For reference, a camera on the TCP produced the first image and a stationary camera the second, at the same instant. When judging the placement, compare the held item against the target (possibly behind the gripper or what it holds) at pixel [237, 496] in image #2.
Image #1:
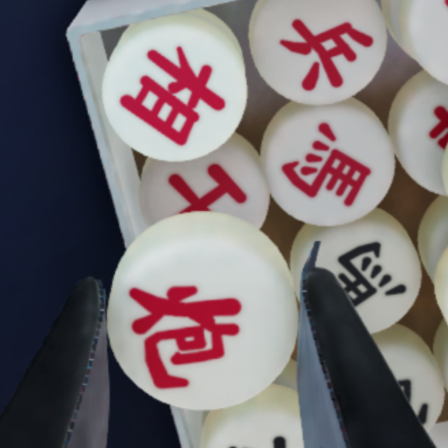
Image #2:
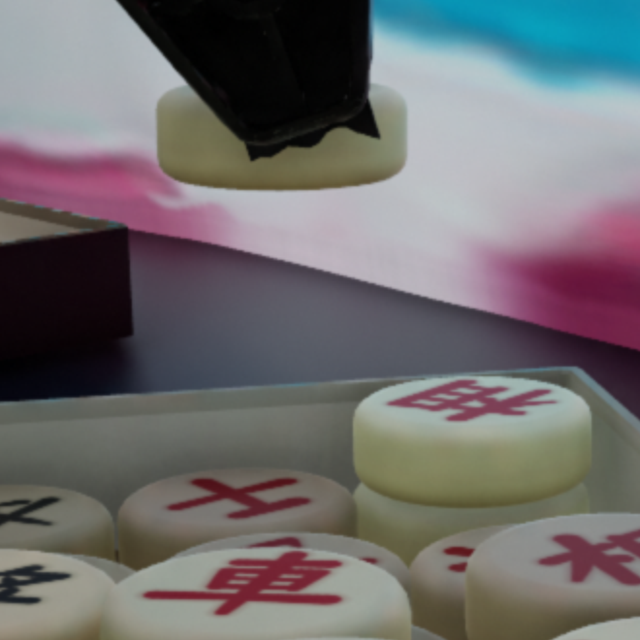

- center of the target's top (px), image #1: (203, 202)
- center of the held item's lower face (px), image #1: (202, 288)
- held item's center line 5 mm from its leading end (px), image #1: (202, 311)
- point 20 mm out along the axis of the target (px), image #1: (203, 263)
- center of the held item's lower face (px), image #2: (283, 175)
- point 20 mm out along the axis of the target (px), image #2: (230, 318)
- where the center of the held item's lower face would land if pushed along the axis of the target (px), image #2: (293, 495)
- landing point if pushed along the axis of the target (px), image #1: (203, 173)
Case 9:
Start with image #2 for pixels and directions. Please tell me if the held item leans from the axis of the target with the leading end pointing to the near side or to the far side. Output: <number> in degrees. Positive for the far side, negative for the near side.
0
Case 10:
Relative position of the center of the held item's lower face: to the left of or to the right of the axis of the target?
right
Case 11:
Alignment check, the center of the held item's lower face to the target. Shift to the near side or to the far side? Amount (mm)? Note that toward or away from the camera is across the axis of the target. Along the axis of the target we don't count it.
far side, 0.6 mm
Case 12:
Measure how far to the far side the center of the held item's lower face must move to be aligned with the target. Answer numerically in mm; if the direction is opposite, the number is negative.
0.6
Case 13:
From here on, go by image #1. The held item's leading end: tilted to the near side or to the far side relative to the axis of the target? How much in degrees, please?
far side, 1 degree
